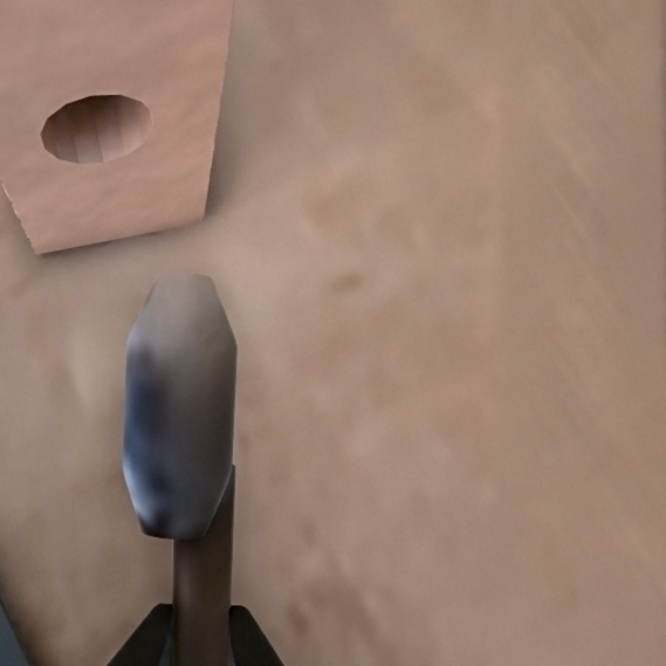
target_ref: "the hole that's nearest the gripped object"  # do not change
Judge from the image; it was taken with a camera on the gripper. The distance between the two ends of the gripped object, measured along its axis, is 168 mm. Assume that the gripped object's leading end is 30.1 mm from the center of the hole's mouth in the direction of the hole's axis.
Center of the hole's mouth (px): (98, 131)
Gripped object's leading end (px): (184, 277)
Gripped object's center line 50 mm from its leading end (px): (175, 584)
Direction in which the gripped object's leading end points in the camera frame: [0.03, -1.00, -0.04]
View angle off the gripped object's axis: 81°
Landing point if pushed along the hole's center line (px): (145, 109)
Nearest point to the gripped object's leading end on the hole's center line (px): (133, 295)

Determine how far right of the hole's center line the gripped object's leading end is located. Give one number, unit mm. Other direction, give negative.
9

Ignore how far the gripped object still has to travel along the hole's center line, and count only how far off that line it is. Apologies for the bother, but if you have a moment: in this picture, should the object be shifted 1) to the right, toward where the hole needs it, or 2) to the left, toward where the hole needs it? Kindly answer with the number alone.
2

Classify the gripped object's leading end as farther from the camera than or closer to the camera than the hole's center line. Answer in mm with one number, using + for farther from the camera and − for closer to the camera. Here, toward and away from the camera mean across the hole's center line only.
-3

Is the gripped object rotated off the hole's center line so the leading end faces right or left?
Right

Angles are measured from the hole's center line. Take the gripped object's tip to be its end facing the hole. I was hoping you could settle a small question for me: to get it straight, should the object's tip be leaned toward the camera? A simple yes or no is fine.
No

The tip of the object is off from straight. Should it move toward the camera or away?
away
